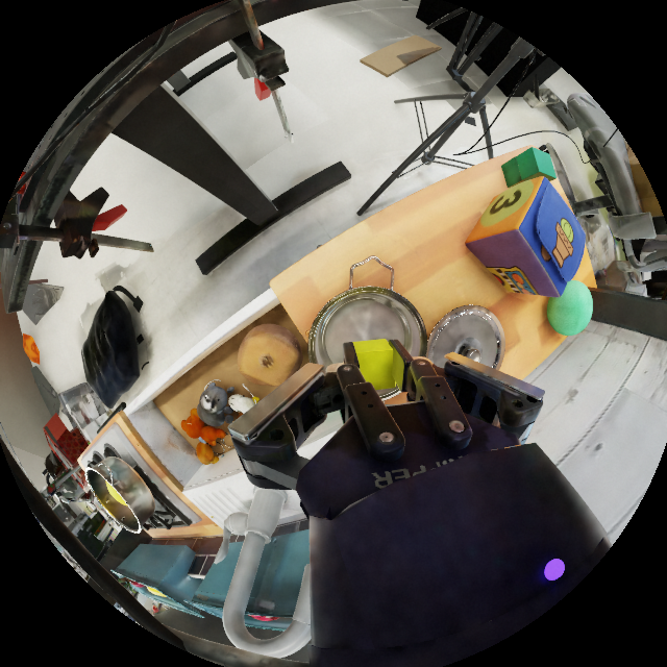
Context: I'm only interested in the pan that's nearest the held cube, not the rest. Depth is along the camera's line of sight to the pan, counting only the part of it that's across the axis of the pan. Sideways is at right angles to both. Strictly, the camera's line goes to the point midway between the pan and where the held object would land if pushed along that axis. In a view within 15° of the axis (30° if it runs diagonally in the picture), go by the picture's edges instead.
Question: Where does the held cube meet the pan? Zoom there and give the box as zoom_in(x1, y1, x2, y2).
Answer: zoom_in(240, 250, 440, 450)
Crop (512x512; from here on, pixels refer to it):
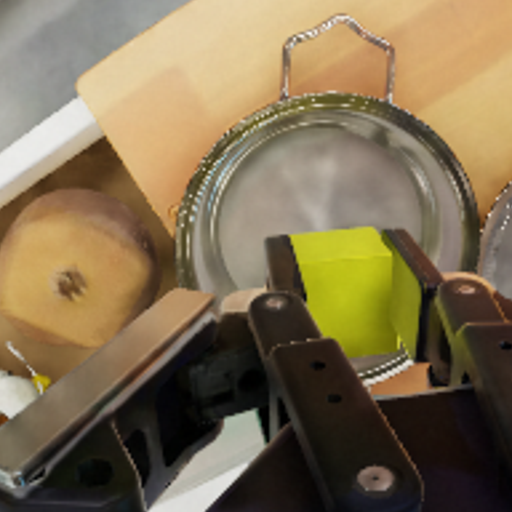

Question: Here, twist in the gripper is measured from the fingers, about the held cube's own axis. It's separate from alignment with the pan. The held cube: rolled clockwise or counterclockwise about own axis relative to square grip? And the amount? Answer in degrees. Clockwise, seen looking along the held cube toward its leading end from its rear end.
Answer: Counterclockwise, 2 degrees

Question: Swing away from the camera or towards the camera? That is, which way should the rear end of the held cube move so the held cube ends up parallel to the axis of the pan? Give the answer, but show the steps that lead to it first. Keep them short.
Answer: If it were straight, the held cube would be seen about 18° from end-on
It's seen about 23° from end-on
Its rear end leans 23 - 18 = 5° away from the camera, so its leading end points towards the camera
So: Towards

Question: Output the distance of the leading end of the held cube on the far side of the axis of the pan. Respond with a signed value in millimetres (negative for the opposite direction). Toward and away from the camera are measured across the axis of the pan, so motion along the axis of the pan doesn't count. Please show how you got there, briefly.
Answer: Leading end at (328, 276), pan at (332, 251)
Gap along the axis ≈ 10.0 mm
Pushed straight in, it lands at (324, 267)
Its miss has a component of 10.8 px away from the camera
Scale that way ≈ 3.0 px/mm
Offset = 10.8 / 3.0 = 3.6 mm
So: 3.6

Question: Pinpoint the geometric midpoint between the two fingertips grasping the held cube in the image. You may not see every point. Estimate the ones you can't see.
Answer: (335, 260)

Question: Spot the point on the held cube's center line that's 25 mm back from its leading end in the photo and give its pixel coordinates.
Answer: (344, 308)

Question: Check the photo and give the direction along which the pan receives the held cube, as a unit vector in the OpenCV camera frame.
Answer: [0.02, -0.19, 0.98]

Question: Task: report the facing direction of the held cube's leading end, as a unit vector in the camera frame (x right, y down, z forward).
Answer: [-0.03, -0.25, 0.97]

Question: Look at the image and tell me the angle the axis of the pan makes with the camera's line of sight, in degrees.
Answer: 16 degrees

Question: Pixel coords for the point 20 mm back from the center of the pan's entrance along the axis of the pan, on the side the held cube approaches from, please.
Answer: (341, 269)
